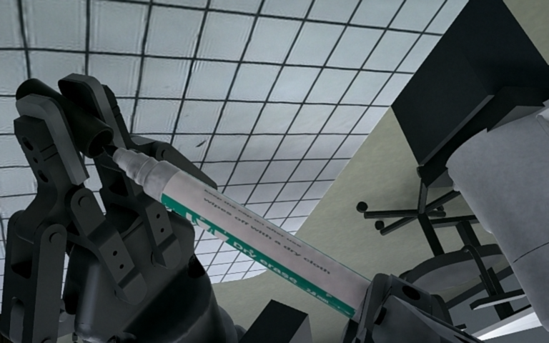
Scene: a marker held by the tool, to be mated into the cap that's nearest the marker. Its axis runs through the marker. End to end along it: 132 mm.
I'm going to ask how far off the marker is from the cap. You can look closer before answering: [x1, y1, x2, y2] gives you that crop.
[60, 80, 160, 180]
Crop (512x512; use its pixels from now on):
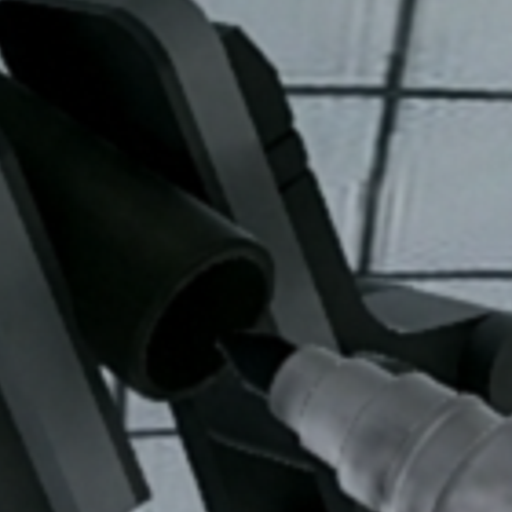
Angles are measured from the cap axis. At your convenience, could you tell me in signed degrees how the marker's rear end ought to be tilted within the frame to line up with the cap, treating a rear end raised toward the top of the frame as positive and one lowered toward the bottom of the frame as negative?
-4°
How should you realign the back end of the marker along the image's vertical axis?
Tilt it down
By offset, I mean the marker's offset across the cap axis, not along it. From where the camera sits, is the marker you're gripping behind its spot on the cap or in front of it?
Behind
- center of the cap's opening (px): [207, 324]
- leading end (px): [221, 335]
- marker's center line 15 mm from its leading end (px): [363, 420]
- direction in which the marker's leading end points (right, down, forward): [-0.85, -0.48, 0.22]
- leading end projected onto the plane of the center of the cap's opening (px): [214, 330]
